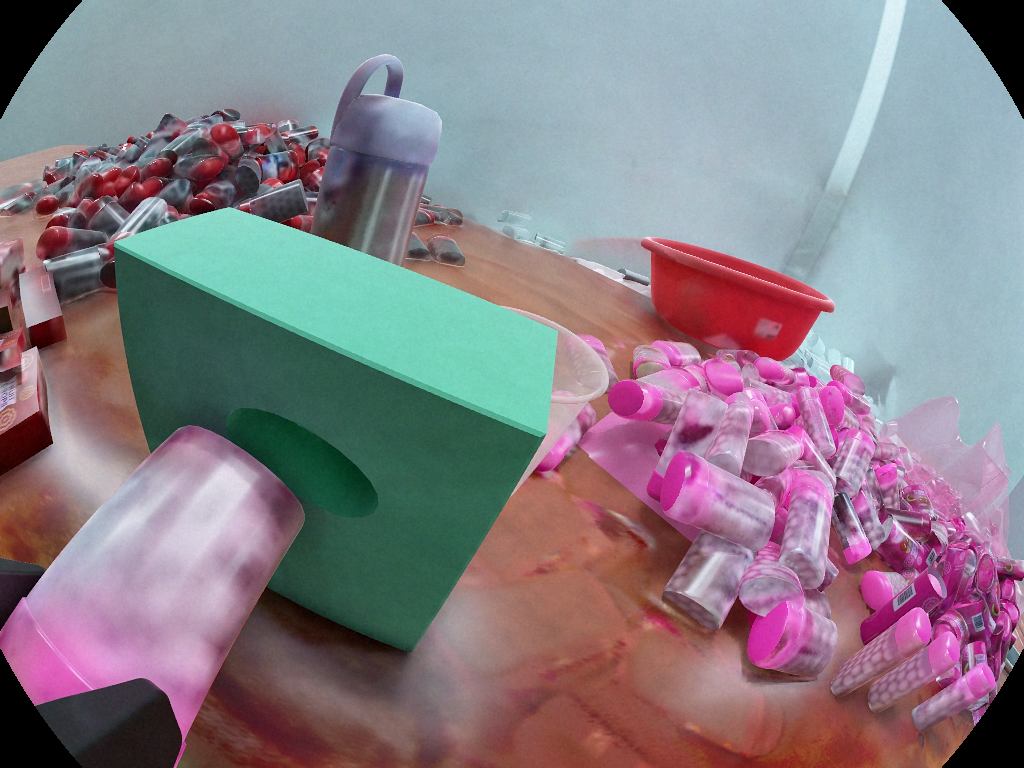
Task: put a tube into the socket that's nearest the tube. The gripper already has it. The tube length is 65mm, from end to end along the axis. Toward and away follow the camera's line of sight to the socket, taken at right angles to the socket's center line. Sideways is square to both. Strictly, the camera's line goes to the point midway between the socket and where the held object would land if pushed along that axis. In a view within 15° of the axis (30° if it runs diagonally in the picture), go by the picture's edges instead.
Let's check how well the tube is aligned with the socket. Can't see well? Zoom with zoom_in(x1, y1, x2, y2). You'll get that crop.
zoom_in(80, 330, 440, 690)
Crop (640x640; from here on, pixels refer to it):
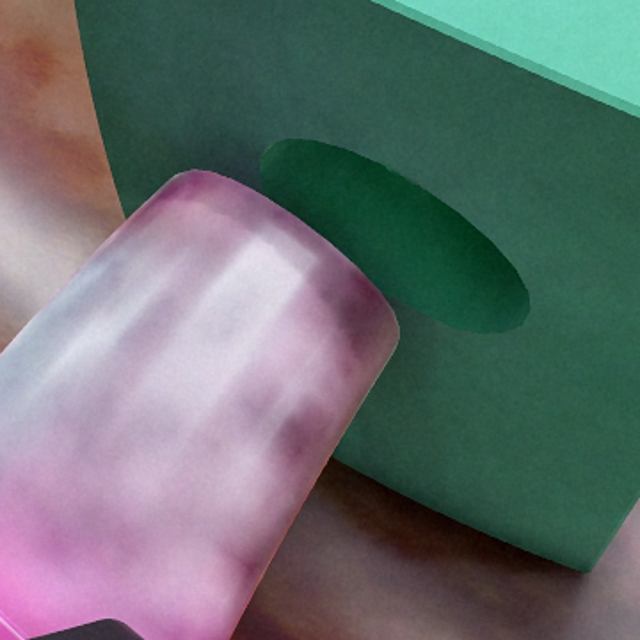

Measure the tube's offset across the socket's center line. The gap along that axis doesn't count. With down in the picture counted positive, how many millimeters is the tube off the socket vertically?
-7.7 mm

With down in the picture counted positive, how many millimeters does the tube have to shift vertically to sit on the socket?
7.7 mm

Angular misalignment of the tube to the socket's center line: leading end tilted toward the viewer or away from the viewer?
toward

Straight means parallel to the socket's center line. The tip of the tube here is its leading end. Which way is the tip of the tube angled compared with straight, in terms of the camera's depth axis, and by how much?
Toward the camera, 2°

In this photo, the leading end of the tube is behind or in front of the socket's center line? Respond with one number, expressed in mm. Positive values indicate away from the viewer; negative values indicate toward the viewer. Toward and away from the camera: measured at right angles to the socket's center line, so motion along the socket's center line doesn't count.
11.0

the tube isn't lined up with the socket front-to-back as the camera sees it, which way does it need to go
forward, toward the camera

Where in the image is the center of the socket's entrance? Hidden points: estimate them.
(382, 235)

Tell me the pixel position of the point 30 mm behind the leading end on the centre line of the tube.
(121, 451)

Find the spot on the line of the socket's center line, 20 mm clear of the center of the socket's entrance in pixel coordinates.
(279, 369)

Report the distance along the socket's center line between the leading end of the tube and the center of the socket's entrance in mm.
5.0 mm

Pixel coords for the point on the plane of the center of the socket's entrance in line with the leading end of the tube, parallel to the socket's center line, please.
(301, 225)
